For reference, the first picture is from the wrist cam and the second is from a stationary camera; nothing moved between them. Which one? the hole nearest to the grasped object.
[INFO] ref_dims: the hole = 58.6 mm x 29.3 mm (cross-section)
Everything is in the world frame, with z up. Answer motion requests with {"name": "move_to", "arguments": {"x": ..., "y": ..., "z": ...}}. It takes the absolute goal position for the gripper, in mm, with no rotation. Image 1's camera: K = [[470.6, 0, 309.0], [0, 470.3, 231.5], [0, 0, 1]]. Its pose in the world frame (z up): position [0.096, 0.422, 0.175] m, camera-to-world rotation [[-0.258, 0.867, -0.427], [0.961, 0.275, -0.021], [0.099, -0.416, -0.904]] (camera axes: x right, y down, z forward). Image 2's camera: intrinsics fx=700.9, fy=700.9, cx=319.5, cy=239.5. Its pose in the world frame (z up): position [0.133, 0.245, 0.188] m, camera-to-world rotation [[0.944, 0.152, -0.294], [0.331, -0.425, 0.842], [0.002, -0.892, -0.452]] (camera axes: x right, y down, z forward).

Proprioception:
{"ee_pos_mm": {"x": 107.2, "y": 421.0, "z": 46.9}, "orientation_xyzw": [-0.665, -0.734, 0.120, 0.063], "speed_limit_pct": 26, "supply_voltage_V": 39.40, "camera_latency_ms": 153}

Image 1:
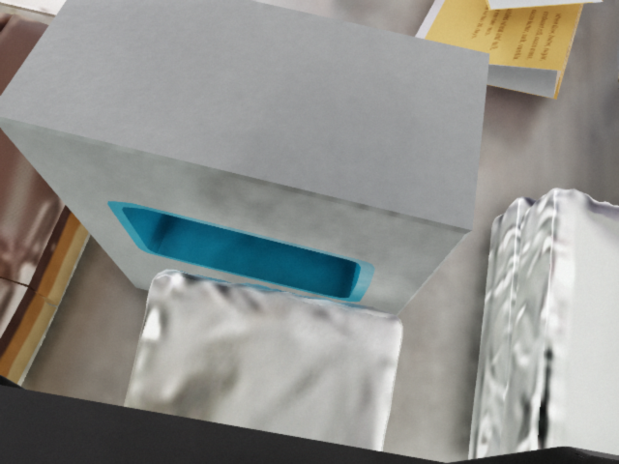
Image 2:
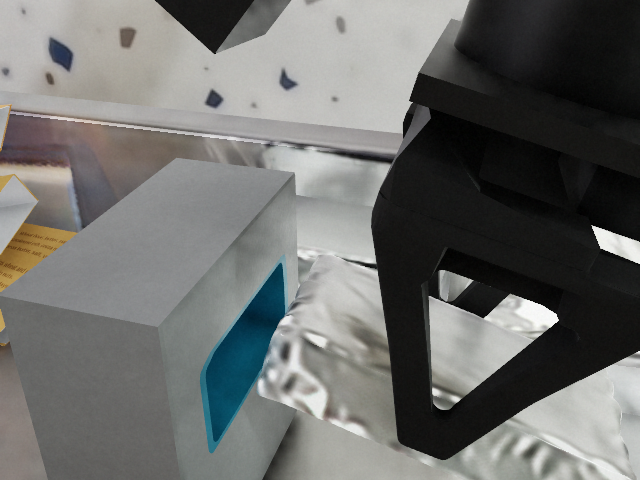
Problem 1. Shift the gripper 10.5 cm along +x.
{"name": "move_to", "arguments": {"x": 212.2, "y": 421.0, "z": 46.9}}
